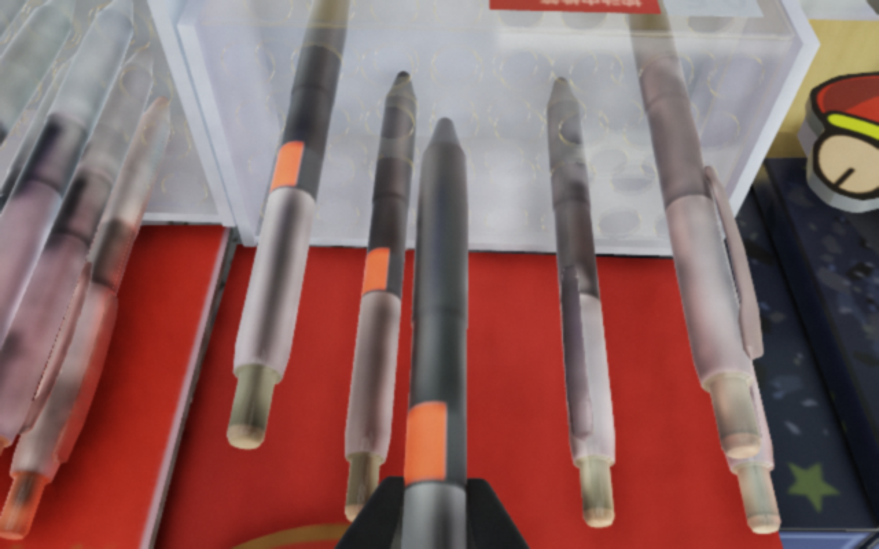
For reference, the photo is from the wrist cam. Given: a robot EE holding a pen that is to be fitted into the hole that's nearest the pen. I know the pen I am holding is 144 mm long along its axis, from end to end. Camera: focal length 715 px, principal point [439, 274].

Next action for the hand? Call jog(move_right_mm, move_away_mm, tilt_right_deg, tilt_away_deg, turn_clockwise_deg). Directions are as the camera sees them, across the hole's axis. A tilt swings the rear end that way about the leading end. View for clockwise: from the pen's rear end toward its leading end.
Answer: jog(2.6, -2.3, 0, -1, 0)
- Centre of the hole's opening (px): [456, 71]
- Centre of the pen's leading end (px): [445, 121]
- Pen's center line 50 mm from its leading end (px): [440, 290]
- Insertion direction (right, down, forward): [0.02, -0.77, 0.64]
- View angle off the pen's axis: 39°
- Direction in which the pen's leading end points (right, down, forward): [0.02, -0.78, 0.62]
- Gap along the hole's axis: 16.8 mm
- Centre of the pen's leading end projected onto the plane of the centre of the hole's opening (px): [446, 78]
